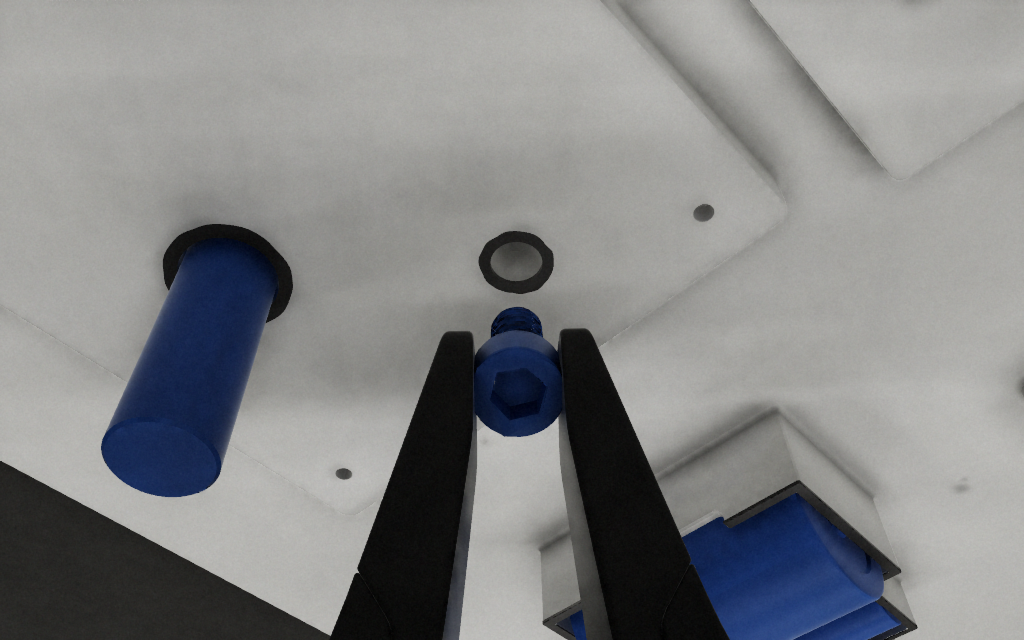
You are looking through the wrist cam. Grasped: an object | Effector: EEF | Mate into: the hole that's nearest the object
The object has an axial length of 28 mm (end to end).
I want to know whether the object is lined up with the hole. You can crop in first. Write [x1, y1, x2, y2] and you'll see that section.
[340, 200, 690, 550]
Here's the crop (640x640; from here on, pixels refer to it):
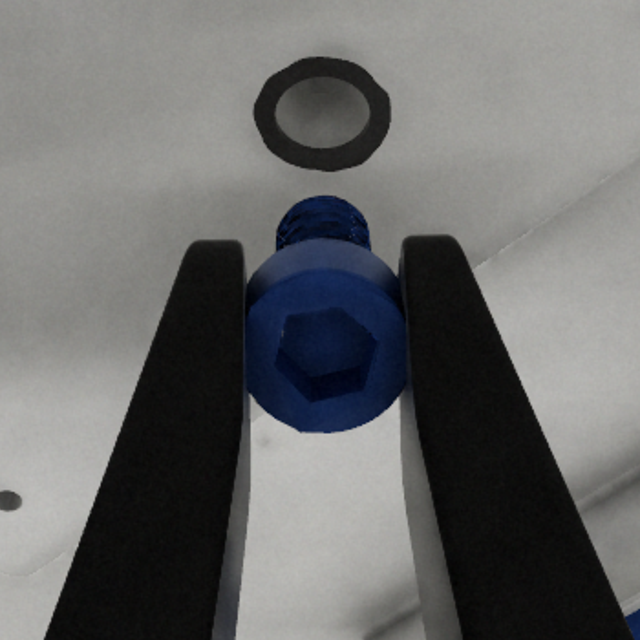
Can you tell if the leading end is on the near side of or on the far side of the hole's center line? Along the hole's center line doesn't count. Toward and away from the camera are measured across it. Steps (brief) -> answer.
Leading end at (323, 238), hole at (322, 115)
Gap along the axis ≈ 14.8 mm
Pushed straight in, it lands at (320, 137)
Its miss has a component of 21.7 px to the far side
Scale that way ≈ 8.74 px/mm
Offset = 21.7 / 8.74 = 2.5 mm
Answer: Far side
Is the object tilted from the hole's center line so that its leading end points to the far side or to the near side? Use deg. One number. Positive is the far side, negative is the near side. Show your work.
If it were straight, the object would be seen about 39° from end-on
It's seen about 17° from end-on
Its rear end leans 39 - 17 = 22° to the near side, so its leading end points to the far side
Answer: 22
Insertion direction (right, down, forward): [-0.01, -0.62, 0.78]
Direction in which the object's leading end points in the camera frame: [0.00, -0.28, 0.96]
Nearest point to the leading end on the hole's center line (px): (324, 215)
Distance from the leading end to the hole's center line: 2.5 mm
